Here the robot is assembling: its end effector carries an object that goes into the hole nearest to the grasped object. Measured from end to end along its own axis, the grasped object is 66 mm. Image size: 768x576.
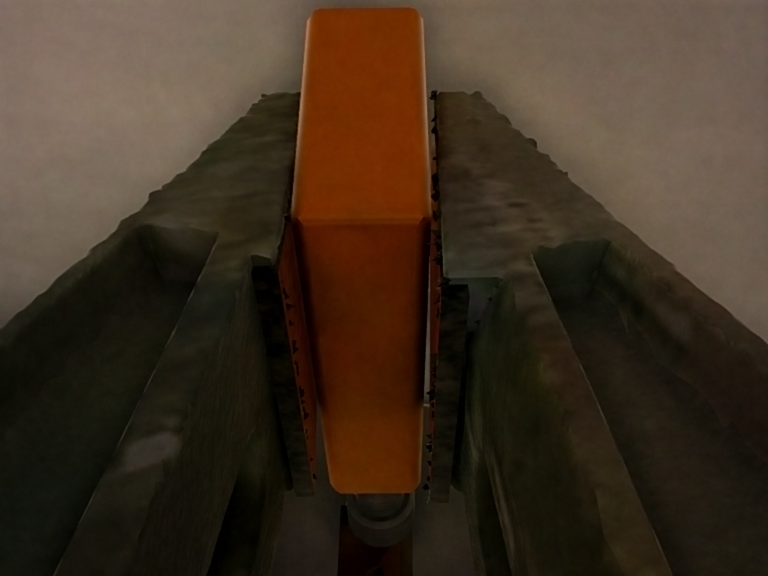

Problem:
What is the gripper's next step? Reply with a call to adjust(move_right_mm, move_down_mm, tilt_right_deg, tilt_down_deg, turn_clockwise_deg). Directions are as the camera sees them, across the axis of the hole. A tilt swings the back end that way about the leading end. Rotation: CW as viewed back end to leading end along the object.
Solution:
adjust(0.5, 1.7, 15, -2, 0)

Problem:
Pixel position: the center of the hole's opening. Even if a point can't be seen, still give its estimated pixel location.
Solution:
(376, 545)

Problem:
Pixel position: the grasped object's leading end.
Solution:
(381, 516)

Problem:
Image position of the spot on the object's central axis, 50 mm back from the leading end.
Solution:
(369, 258)

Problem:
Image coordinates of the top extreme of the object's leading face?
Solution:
(381, 486)

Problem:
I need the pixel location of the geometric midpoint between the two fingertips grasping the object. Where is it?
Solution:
(368, 144)

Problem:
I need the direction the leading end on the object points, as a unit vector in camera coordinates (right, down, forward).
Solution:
[0.01, 0.60, 0.80]

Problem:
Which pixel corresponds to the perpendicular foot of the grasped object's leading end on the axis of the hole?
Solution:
(385, 530)

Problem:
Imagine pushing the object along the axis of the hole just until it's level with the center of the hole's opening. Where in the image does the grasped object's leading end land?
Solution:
(372, 531)

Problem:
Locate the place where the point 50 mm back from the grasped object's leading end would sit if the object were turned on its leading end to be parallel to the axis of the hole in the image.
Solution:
(540, 256)

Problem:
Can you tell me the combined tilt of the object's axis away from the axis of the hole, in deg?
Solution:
15.6°
